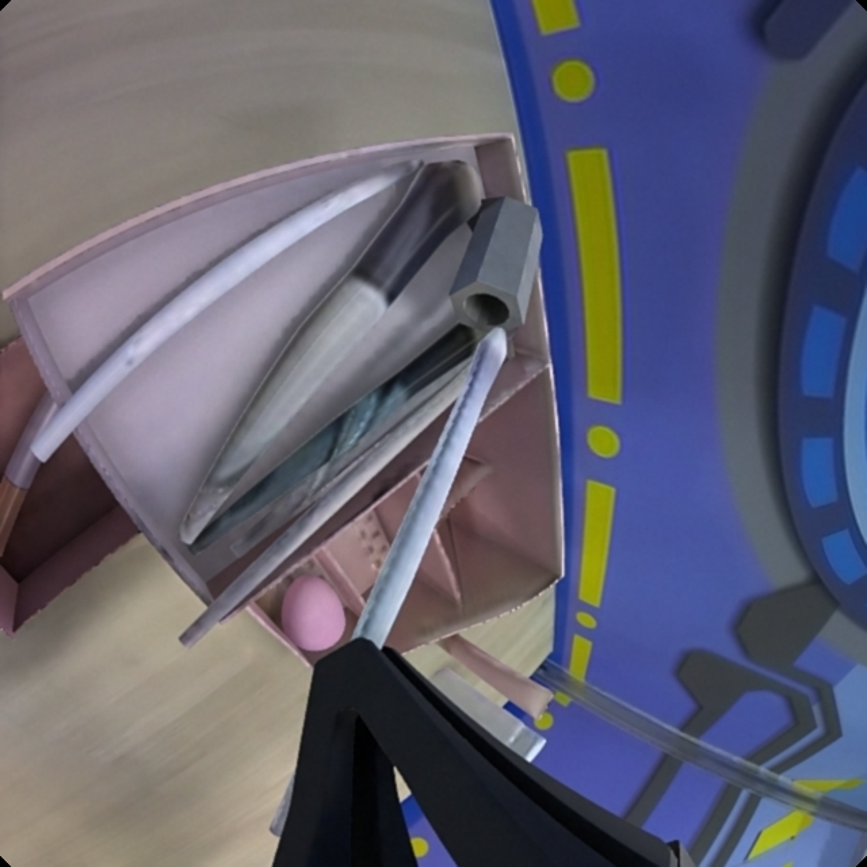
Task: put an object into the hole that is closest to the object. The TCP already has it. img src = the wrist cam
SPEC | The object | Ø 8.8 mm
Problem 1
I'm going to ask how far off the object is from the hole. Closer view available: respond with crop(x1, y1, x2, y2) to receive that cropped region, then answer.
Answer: crop(410, 240, 600, 430)
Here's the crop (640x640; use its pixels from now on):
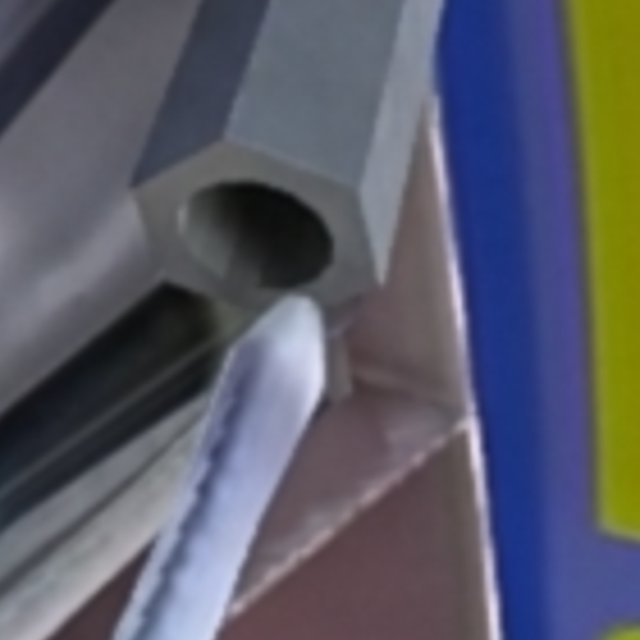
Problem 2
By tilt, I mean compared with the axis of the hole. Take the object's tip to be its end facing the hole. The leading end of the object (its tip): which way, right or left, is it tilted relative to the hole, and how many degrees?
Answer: Right, 5.5°
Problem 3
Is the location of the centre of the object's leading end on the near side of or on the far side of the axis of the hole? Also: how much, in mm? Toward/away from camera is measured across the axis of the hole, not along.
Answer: 4 mm to the far side
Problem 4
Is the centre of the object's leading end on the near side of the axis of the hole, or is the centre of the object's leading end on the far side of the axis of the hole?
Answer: far side
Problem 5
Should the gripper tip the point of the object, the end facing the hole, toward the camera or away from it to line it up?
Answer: Toward the camera
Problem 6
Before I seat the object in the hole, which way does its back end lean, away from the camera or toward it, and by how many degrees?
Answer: Toward the camera, by 3.7 degrees.
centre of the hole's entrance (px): x=256, y=237
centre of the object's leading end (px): x=300, y=310
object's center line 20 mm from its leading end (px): x=232, y=475
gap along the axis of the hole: 3 mm
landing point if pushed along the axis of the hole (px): x=307, y=285
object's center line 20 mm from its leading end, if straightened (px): x=251, y=490
